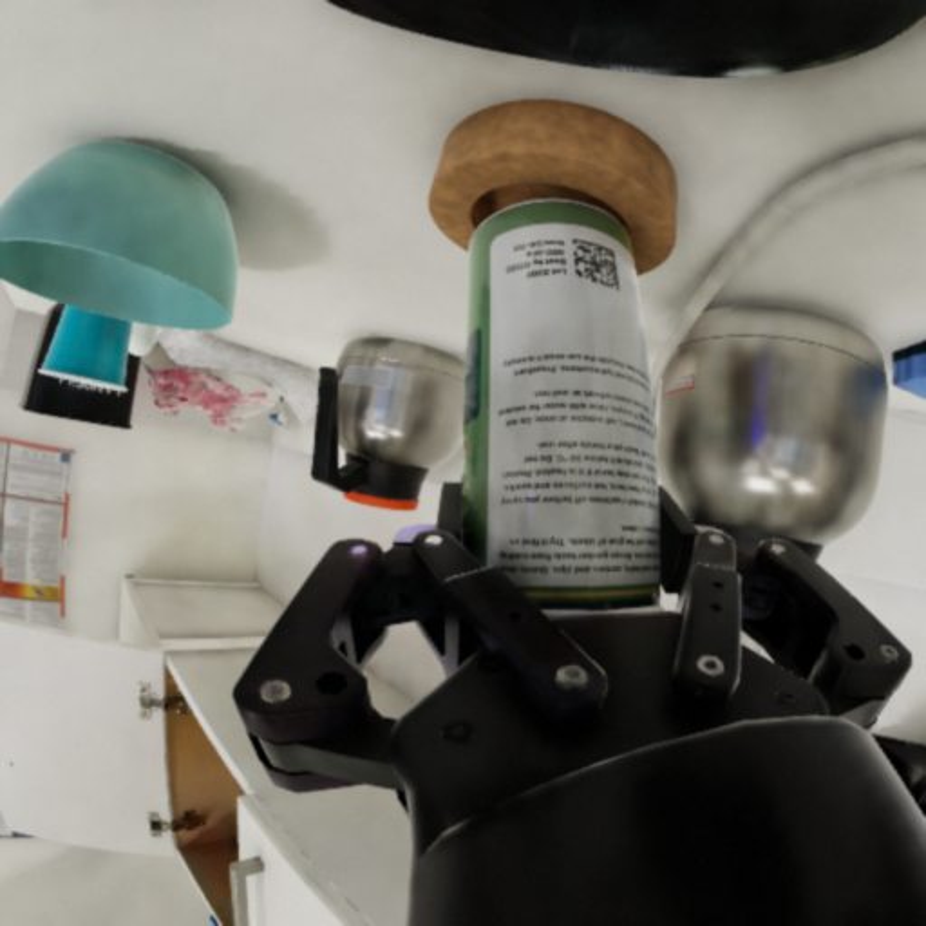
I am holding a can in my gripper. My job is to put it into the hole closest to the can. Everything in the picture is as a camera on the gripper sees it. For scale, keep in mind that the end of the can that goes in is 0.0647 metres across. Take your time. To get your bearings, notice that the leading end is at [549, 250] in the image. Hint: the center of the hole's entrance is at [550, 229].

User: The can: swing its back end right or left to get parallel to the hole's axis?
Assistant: left

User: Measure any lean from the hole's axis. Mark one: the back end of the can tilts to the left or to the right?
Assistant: right

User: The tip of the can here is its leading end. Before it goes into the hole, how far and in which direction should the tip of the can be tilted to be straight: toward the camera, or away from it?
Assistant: 10.4° toward the camera
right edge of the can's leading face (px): [627, 255]
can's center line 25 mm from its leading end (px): [553, 302]
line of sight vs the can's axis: 52.5°
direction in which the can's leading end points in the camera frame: [0.03, -0.98, 0.21]
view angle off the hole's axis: 59.7°
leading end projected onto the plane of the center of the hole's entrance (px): [553, 230]
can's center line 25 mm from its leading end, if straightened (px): [540, 306]
